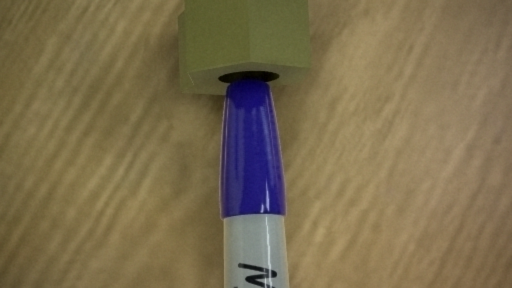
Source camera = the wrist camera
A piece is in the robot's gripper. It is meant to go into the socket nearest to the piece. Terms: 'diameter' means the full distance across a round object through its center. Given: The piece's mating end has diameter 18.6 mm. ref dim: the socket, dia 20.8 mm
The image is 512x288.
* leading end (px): [248, 88]
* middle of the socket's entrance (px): [248, 77]
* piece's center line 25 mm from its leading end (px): [251, 158]
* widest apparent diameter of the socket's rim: 62 px
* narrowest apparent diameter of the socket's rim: 13 px
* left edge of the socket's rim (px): [217, 79]
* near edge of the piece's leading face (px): [247, 79]
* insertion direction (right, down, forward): [-0.05, -1.00, 0.07]
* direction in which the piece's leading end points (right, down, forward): [-0.04, -0.96, 0.28]
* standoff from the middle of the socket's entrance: 2.8 mm
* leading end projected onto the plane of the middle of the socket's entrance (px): [247, 80]
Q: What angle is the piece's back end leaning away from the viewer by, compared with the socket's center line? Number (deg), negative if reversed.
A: -12.1
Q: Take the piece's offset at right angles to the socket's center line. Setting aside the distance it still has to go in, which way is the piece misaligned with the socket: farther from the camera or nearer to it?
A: Farther
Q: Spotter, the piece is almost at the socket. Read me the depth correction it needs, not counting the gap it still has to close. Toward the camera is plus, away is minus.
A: +4.2 mm
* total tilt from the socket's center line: 12.1°
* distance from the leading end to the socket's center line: 4.2 mm
